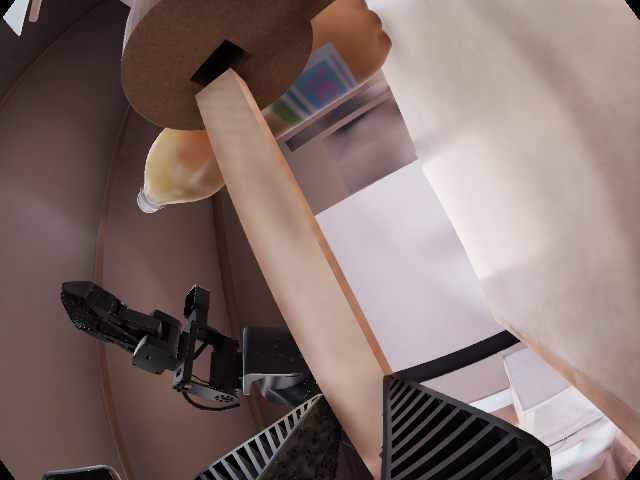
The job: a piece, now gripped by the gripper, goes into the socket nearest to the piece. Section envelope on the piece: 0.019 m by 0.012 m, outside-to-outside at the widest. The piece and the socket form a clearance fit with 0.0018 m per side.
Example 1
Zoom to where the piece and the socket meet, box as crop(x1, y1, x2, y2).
crop(110, 10, 380, 280)
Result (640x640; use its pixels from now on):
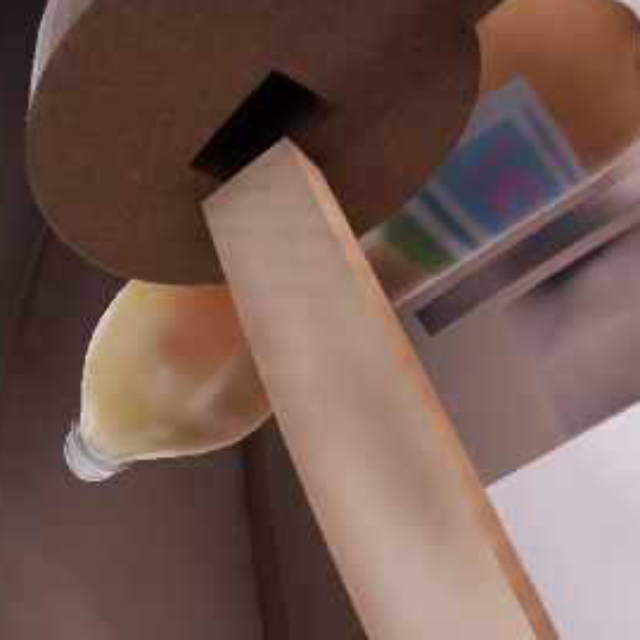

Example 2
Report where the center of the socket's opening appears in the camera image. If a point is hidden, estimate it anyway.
(262, 135)

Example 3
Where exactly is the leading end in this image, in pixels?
(261, 186)

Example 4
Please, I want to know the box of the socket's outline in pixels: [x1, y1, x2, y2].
[187, 69, 339, 193]

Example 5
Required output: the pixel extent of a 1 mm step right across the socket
6.0

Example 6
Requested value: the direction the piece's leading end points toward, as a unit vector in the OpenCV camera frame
[-0.44, -0.88, 0.18]

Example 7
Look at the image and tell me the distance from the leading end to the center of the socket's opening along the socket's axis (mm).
1.9 mm

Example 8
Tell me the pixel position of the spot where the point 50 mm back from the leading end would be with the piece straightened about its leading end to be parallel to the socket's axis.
(343, 415)

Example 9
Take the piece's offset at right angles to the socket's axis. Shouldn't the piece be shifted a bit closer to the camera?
Yes

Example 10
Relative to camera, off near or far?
Far

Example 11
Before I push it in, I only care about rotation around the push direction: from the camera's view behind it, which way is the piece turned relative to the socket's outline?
Clockwise

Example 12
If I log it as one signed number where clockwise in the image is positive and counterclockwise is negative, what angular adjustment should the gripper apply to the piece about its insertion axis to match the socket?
-14°

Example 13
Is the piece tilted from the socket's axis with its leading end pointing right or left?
Left

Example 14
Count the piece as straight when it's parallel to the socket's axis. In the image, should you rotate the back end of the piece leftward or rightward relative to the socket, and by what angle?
Leftward, 3°

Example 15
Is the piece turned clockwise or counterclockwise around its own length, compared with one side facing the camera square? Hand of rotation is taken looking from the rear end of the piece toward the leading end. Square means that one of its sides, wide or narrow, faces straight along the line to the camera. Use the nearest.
Counterclockwise

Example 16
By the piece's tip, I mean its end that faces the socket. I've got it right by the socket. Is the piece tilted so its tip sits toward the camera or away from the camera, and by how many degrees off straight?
Tip away from the camera, 2°

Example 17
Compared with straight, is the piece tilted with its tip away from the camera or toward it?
It's tilted with its tip away from the camera.

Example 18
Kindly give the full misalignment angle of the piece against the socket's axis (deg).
3°
